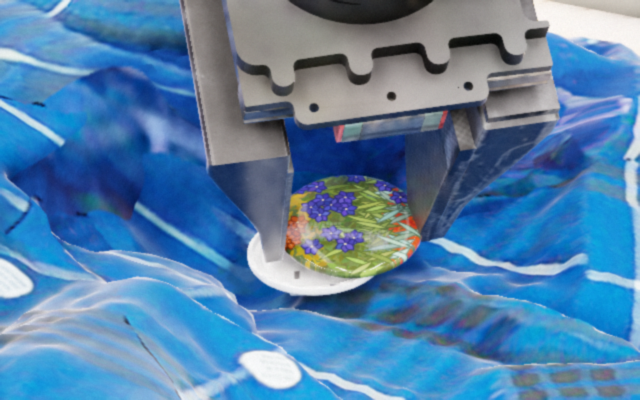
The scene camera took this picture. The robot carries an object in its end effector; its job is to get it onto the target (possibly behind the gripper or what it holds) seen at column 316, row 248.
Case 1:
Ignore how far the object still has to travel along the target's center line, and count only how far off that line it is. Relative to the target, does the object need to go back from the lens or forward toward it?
Forward toward the lens, 1.9 mm.

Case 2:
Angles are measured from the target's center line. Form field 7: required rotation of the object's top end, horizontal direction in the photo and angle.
Left, 2.2°

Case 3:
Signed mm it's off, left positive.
-10.3 mm

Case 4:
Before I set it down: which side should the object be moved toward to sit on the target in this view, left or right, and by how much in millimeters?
Left, 10.3 millimeters

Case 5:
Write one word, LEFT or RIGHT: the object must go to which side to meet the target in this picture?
LEFT

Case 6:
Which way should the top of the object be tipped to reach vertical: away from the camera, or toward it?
away
